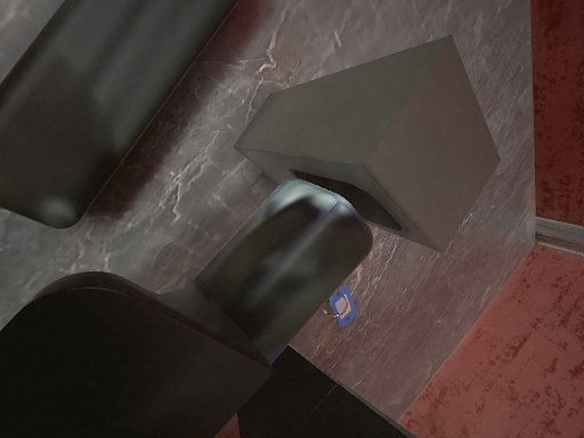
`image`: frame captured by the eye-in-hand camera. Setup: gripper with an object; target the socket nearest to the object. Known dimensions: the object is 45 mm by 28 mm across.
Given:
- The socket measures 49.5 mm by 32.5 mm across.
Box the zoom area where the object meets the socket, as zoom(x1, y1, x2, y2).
zoom(140, 100, 440, 400)
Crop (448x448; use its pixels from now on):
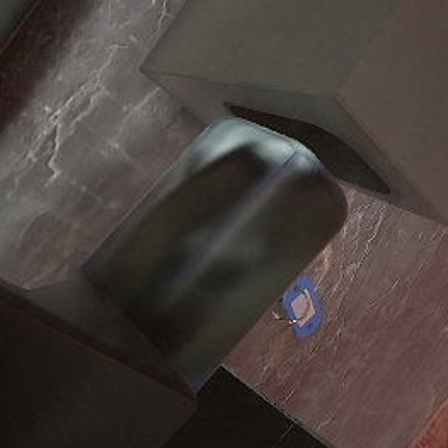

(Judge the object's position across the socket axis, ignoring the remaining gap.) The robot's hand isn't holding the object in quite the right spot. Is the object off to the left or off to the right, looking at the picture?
It's off to the left.

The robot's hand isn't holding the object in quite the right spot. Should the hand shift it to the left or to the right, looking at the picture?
It should shift it to the right.

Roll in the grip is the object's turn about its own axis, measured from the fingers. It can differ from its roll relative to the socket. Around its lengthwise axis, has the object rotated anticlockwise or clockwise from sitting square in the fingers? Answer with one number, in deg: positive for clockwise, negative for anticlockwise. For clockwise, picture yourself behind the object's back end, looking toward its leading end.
2
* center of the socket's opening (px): (301, 146)

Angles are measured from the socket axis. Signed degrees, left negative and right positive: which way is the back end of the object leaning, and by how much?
-9°

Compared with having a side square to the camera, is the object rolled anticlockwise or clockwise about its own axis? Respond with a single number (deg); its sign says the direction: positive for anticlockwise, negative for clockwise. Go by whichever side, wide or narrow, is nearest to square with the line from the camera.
-32
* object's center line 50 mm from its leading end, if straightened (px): (177, 317)
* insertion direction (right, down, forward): [0.56, -0.83, 0.05]
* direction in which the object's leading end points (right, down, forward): [0.67, -0.74, 0.03]
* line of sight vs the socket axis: 77°
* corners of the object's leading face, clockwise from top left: (233, 110), (307, 139), (357, 199), (276, 156)
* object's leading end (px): (288, 150)
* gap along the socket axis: 4.6 mm

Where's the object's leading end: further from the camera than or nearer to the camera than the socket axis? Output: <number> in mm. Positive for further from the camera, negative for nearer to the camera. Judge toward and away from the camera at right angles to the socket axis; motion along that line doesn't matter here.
-9.1

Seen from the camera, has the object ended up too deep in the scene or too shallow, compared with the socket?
Too shallow

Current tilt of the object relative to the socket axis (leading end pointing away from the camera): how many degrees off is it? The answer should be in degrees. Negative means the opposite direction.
0
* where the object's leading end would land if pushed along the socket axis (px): (298, 135)
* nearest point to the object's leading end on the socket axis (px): (292, 160)

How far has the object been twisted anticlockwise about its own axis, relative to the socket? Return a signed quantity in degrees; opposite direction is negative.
4
